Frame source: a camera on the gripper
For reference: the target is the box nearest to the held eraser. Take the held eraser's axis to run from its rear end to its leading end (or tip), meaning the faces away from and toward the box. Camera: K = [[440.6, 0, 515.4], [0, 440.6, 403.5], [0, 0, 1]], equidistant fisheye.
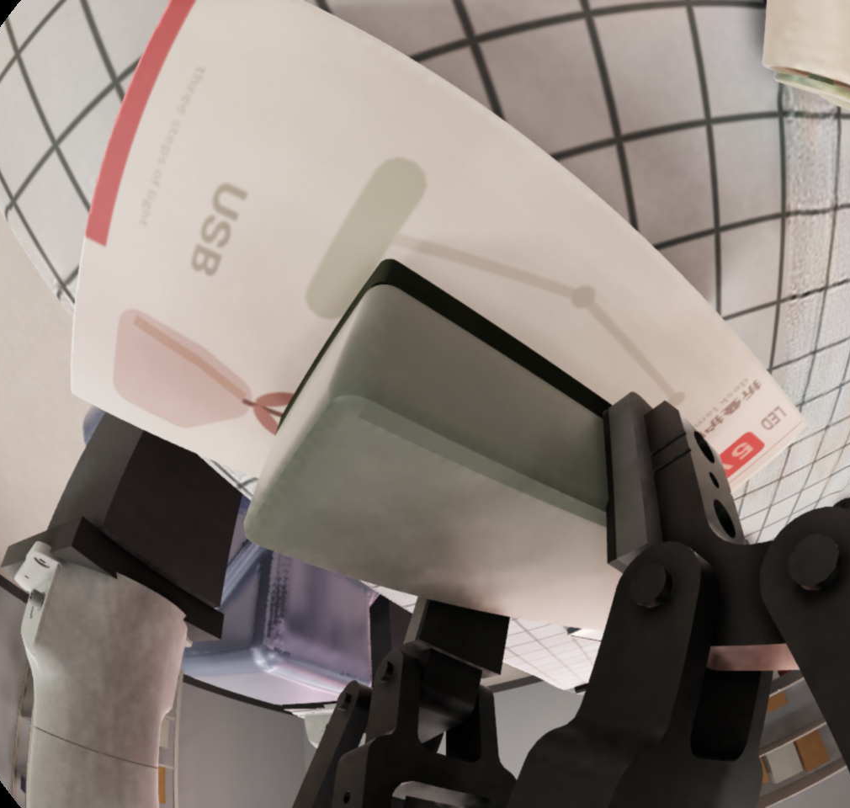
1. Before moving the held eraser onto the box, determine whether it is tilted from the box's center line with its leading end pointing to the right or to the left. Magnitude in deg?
7.6° right
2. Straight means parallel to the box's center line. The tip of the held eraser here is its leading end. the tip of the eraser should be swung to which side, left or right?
left
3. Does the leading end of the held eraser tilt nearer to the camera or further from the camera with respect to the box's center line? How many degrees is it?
2.0° nearer
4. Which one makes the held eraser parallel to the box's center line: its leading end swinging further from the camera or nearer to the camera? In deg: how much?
2.0° further
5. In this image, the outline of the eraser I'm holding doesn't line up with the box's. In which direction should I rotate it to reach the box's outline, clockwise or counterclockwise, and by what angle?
Counterclockwise, 2.4°.
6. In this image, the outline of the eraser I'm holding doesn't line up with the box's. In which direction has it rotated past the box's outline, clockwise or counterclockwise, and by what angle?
Clockwise, 2.4°.
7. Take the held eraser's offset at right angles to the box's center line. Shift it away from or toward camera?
Toward
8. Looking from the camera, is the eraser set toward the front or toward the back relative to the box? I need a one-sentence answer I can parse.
It is set toward the back.
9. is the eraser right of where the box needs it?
yes
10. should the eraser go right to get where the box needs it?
no
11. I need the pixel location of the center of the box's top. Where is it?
[508, 421]
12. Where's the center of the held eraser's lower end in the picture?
[540, 463]
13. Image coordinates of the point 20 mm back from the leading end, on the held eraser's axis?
[549, 539]
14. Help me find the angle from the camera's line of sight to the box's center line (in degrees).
45.4
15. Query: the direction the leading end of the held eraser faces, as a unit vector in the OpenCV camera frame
[-0.07, -0.72, 0.70]
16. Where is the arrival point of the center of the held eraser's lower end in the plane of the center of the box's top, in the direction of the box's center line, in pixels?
[533, 439]
